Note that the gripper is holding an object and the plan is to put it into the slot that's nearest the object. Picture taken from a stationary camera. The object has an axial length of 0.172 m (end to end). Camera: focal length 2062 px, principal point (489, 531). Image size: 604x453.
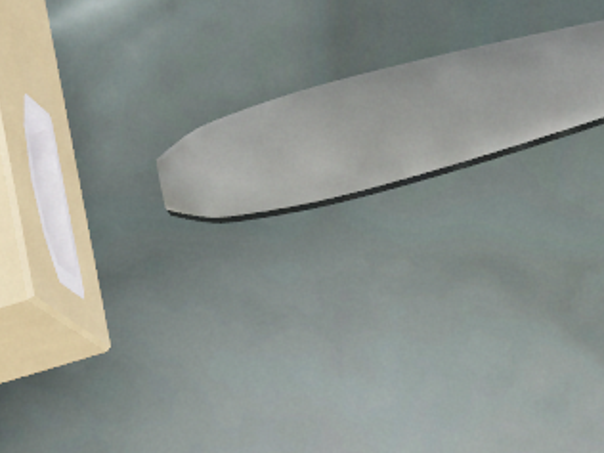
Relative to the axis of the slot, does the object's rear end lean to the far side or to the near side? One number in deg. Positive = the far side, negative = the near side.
4
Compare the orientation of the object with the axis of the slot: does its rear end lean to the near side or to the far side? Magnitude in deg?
far side, 4 degrees
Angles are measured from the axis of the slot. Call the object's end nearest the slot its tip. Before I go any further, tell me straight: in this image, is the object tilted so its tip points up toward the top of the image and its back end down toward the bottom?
Yes
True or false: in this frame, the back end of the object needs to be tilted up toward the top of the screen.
True
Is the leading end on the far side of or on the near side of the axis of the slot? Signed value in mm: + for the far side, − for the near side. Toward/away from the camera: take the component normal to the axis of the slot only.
4
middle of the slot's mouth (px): (49, 192)
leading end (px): (162, 186)
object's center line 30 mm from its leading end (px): (482, 101)
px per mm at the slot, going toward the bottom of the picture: 11.4
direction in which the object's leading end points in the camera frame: [-0.97, 0.24, 0.09]
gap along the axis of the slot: 9 mm
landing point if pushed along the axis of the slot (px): (71, 215)
